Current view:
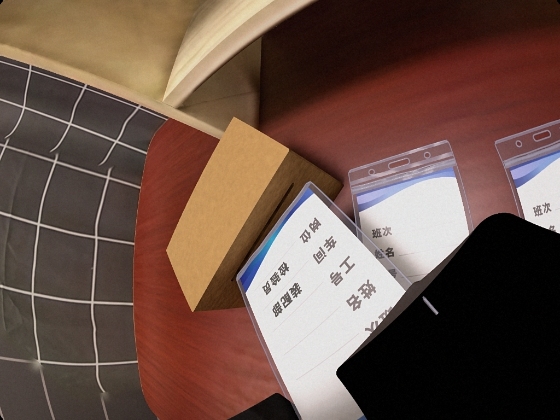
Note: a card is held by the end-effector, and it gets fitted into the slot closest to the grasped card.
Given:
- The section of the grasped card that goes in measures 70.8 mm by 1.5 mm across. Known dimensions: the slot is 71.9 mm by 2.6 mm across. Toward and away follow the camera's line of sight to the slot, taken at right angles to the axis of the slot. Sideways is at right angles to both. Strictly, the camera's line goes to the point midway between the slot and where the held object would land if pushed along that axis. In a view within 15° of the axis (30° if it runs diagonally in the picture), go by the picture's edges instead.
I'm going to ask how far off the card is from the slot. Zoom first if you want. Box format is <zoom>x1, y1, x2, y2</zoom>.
<zoom>180, 90, 490, 400</zoom>
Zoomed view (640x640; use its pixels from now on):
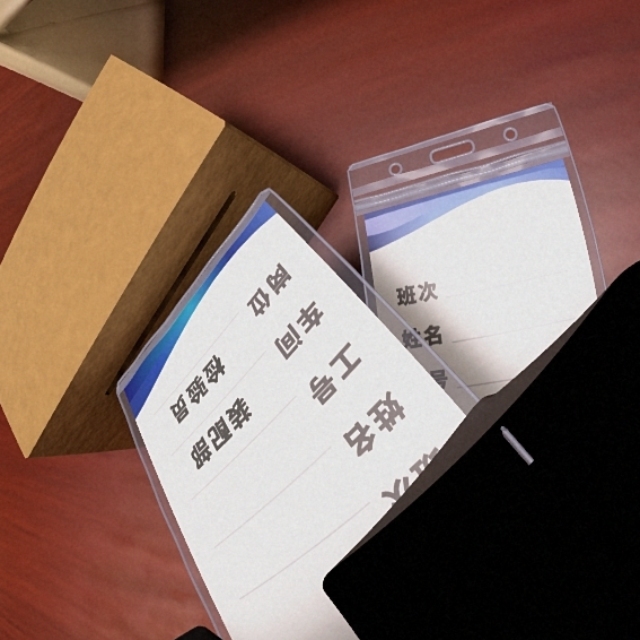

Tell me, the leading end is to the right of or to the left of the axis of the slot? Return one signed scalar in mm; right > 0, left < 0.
+5.0

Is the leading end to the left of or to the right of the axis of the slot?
Right

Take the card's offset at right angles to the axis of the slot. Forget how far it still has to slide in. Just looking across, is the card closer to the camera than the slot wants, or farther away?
closer

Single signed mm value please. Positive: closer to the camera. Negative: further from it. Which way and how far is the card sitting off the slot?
6.9

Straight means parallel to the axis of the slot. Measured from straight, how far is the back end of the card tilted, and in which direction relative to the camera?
9°, toward the camera

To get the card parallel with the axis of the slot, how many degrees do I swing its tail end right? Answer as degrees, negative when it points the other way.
+9

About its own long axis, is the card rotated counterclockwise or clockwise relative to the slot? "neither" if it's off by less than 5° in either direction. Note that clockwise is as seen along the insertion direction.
neither

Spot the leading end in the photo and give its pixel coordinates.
(183, 295)

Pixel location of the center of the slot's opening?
(164, 302)

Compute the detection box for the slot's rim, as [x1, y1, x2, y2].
[108, 191, 234, 395]

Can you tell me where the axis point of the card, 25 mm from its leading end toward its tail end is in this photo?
(223, 365)

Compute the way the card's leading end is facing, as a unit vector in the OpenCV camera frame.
[-0.39, -0.54, 0.74]

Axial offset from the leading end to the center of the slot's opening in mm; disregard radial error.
7.5 mm

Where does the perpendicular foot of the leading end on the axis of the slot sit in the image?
(179, 319)

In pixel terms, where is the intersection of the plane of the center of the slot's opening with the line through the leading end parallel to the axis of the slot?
(168, 278)

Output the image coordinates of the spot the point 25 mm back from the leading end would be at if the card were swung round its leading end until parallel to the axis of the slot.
(243, 361)
